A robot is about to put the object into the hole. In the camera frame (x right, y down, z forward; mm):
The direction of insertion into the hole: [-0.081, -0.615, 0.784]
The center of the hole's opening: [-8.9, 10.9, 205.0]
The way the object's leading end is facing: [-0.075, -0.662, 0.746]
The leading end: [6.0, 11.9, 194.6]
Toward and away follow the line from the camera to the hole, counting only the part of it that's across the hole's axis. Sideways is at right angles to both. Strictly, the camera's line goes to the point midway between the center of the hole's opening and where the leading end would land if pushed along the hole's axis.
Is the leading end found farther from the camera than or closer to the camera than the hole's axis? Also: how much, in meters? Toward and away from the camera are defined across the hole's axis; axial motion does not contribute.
0.0045 m closer
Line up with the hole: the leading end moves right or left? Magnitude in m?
0.0145 m left
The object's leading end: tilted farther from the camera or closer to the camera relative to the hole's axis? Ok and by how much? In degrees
3° closer
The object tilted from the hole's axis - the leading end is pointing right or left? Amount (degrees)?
1° right
